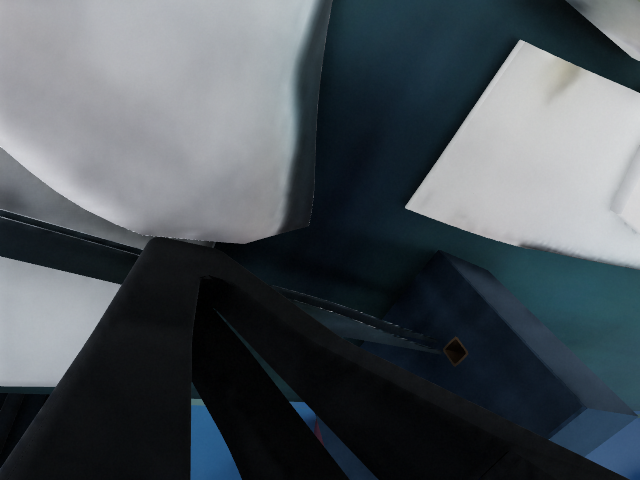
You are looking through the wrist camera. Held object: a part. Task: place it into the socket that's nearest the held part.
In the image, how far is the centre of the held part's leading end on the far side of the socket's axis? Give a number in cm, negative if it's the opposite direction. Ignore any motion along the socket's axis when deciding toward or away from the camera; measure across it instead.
0.45
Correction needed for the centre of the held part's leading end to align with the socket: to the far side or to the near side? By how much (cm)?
0.45 cm to the near side
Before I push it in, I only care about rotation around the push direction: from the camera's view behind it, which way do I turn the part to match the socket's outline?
Counterclockwise
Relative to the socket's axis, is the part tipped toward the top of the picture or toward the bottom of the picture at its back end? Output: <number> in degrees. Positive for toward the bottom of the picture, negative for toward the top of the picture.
-1
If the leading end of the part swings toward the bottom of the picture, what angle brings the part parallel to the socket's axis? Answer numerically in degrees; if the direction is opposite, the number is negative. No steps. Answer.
-1
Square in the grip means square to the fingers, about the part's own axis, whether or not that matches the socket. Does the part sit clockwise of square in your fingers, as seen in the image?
Yes
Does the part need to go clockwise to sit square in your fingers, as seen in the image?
No
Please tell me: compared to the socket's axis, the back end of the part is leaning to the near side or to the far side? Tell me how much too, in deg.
0°
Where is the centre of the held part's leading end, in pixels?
[438, 346]
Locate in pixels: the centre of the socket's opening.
[455, 351]
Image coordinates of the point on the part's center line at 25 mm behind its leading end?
[376, 330]
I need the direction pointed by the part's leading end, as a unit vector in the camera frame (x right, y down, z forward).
[0.82, 0.31, 0.48]
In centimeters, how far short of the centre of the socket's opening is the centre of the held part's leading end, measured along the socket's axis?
0.21 cm
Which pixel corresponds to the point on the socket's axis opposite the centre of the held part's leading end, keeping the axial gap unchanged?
[450, 350]
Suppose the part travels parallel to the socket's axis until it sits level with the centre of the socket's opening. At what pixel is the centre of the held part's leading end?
[443, 347]
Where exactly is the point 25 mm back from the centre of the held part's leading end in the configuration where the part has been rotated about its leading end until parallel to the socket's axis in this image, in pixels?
[376, 332]
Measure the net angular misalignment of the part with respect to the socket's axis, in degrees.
1
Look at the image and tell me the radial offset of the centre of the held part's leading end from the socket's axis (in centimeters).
0.45
